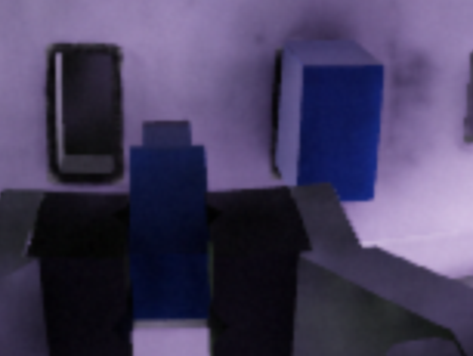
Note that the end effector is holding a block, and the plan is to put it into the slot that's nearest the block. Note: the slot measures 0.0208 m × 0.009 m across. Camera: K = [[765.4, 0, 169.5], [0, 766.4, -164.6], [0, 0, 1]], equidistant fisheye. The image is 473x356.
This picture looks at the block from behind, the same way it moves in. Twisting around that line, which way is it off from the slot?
Counterclockwise.
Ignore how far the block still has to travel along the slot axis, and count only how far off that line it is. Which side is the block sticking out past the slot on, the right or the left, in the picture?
right
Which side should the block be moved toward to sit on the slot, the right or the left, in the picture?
left
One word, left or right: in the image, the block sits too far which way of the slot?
right
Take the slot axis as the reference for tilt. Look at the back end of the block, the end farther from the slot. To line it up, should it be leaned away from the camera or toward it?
Toward it
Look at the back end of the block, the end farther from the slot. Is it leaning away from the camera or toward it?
Away
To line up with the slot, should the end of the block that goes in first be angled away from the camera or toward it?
away
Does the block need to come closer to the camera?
Yes.
